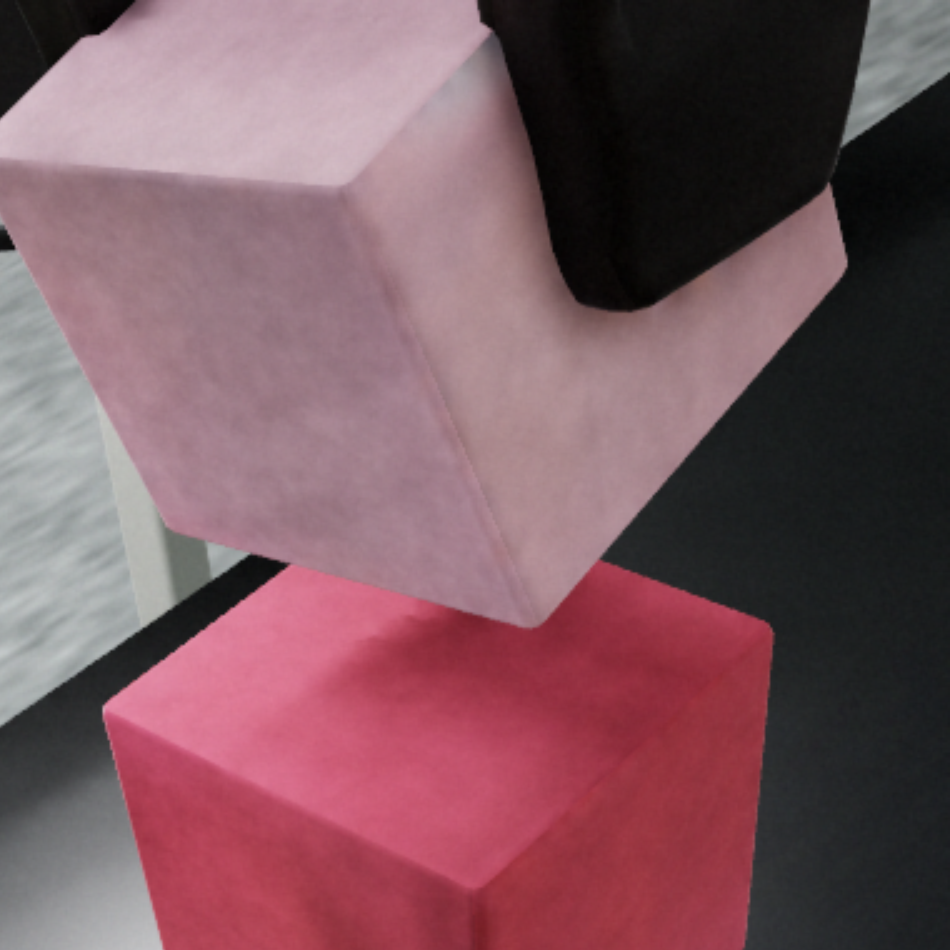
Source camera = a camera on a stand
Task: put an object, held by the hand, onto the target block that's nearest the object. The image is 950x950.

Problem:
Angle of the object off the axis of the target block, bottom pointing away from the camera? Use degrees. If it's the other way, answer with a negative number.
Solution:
4.6

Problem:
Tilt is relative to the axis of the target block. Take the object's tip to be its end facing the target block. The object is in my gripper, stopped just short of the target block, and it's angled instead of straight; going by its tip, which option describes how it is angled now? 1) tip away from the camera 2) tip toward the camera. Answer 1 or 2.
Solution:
1

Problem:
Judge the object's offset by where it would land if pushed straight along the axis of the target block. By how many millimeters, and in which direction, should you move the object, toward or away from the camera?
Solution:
4.7 mm toward the camera

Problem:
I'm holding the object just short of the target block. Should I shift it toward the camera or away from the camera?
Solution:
I should shift it toward the camera.

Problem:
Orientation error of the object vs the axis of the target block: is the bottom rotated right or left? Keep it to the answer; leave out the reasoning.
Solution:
Right

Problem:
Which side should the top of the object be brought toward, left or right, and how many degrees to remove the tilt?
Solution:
Right, 15.2°
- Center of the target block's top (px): [427, 664]
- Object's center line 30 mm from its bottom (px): [336, 28]
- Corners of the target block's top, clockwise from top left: [93, 703], [396, 477], [787, 621], [467, 901]
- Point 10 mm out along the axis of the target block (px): [418, 555]
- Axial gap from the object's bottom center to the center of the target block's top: 18.3 mm
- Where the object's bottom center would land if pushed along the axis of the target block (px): [497, 619]
